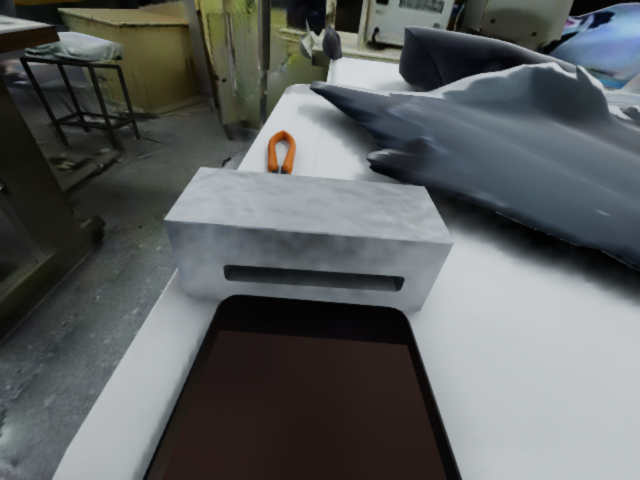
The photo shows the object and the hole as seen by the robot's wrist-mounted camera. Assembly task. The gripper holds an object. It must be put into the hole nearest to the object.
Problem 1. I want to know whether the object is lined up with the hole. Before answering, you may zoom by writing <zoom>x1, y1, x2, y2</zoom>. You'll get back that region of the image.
<zoom>100, 150, 430, 480</zoom>
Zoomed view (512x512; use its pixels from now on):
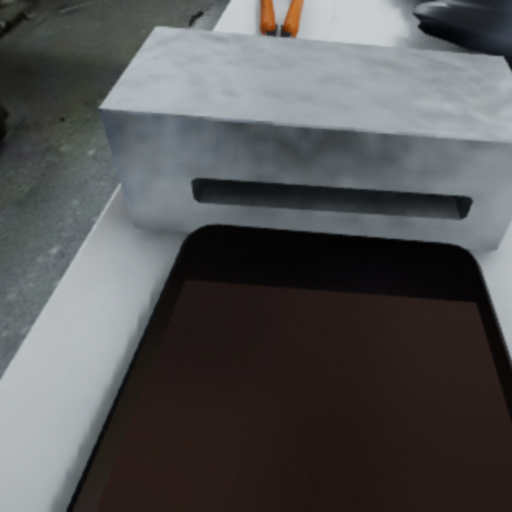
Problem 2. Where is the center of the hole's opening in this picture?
(333, 199)
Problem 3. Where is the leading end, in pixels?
(333, 241)
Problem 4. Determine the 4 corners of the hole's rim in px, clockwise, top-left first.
(190, 177), (474, 196), (465, 220), (194, 202)
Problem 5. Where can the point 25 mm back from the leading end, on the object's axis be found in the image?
(330, 314)
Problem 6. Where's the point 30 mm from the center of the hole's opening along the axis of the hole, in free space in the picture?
(331, 289)
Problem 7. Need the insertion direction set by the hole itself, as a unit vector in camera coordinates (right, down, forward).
[0.00, -0.64, 0.77]
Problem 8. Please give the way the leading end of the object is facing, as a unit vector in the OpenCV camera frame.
[0.01, -0.51, 0.86]
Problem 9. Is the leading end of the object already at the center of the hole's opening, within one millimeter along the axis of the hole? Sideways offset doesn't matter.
No
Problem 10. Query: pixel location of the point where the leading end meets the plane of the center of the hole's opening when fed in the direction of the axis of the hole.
(333, 216)
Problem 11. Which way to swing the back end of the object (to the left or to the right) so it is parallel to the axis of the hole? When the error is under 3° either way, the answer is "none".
none
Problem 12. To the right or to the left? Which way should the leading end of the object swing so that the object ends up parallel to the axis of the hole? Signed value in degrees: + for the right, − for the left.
-0.7
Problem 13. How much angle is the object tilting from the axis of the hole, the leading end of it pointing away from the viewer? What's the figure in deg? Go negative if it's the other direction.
8.9
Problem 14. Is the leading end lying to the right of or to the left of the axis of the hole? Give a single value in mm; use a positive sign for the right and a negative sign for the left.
0.2
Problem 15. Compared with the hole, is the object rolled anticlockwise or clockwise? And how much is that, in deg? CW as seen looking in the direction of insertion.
Clockwise, 0.3°
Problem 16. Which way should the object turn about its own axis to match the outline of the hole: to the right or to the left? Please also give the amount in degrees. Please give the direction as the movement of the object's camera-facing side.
Left, 0.3°
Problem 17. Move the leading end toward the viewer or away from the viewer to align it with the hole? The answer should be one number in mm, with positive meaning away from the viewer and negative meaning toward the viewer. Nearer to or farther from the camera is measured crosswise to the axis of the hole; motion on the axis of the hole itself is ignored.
-7.2
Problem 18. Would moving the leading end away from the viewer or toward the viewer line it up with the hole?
Toward
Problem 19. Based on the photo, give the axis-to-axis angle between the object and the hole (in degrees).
8.9°
